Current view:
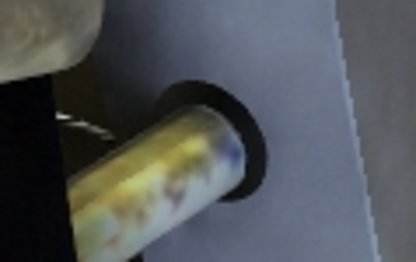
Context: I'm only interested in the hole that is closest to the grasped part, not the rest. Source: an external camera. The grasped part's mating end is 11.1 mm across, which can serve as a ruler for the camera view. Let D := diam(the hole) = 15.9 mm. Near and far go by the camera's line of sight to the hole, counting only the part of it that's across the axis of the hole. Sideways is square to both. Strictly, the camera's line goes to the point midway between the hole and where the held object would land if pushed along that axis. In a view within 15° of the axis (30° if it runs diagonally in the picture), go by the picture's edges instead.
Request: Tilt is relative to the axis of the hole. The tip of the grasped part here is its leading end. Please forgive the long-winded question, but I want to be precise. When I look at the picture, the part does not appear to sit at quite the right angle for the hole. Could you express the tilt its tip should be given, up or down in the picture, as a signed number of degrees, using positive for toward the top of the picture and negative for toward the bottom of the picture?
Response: +6°

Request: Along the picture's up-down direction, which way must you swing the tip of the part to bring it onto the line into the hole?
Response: Upward

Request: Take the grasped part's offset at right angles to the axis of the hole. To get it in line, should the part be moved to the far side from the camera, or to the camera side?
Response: To the far side from the camera, 1.6 mm.

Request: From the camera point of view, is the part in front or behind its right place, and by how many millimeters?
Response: In front, 1.6 mm

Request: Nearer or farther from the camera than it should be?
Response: nearer

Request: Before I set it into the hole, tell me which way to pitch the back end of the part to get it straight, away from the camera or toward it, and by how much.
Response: Toward the camera by 8°

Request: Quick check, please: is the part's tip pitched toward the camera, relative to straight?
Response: Yes

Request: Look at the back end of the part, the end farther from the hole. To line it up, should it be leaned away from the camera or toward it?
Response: Toward it
